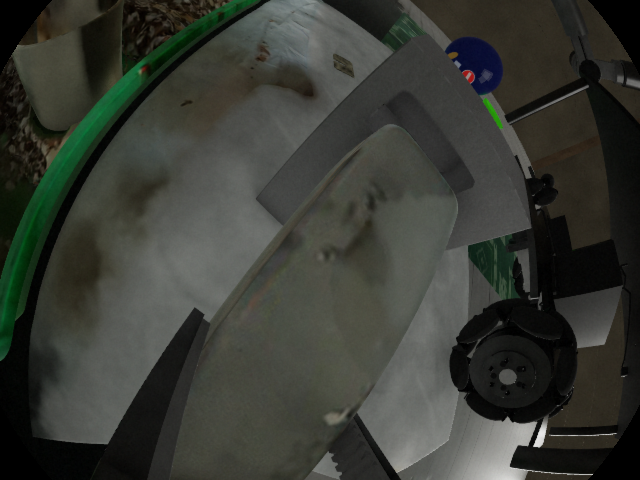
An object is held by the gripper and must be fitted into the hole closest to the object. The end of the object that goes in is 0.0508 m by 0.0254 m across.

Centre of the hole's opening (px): (422, 151)
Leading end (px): (411, 170)
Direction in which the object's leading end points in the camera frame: [0.55, -0.76, 0.36]
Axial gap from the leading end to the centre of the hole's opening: 4.9 mm
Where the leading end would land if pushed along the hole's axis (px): (414, 165)
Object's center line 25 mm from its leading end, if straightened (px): (395, 205)

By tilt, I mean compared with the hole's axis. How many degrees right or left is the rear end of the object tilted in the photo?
3° left.

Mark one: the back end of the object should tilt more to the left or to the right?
right

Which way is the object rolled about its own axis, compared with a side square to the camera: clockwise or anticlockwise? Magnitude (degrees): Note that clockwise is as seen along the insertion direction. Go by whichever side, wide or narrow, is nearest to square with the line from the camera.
28° clockwise

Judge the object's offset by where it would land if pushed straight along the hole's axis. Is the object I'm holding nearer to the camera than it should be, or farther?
It's farther than it should be.

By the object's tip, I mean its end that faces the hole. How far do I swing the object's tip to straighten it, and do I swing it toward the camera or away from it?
9°, away from the camera

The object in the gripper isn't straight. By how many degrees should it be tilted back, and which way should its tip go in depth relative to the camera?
9°, tip away from the camera

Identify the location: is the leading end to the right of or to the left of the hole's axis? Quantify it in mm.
0.9 mm left

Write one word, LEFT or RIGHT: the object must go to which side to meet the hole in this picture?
RIGHT
